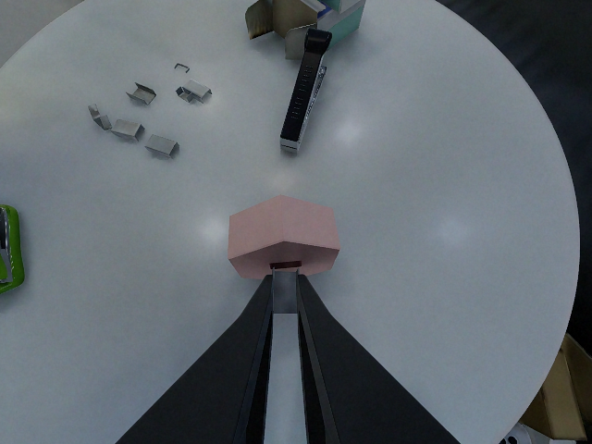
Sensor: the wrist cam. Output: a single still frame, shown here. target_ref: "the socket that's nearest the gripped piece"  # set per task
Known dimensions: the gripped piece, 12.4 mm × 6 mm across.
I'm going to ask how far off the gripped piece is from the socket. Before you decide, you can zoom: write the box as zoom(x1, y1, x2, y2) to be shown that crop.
zoom(240, 230, 340, 330)
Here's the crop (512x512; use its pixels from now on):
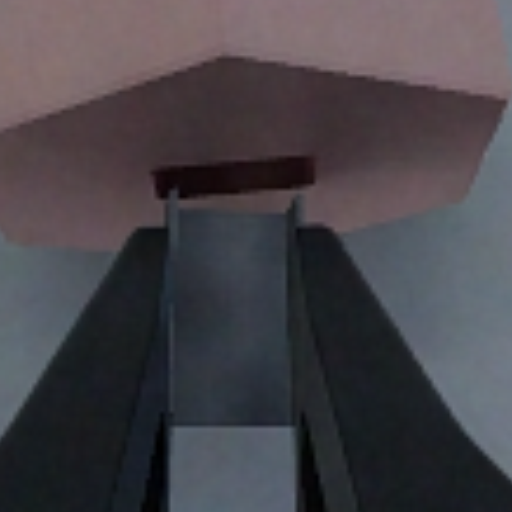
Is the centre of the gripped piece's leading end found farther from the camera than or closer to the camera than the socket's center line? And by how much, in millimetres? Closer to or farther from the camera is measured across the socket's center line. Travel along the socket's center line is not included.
0.3 mm closer
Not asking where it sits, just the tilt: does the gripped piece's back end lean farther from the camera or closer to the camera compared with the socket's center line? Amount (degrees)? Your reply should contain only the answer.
1° closer
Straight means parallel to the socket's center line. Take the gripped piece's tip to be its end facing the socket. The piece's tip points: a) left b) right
b
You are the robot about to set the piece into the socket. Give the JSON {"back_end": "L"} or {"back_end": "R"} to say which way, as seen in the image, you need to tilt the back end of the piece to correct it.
{"back_end": "R"}
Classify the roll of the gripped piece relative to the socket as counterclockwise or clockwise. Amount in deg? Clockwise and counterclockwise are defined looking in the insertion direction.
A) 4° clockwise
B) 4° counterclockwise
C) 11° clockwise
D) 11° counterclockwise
C
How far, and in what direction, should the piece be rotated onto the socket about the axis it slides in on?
11 degrees counterclockwise
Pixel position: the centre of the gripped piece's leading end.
(232, 202)
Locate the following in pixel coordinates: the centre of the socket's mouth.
(235, 178)
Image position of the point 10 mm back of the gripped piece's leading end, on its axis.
(233, 309)
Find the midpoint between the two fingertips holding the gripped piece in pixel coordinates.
(232, 278)
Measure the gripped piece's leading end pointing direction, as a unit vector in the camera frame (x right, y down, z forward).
[-0.03, -0.86, 0.51]
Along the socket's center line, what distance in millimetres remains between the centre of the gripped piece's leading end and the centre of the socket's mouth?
2.4 mm
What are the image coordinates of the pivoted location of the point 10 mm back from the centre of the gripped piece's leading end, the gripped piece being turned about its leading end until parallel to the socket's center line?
(240, 309)
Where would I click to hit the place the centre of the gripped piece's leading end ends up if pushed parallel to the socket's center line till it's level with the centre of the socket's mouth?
(230, 177)
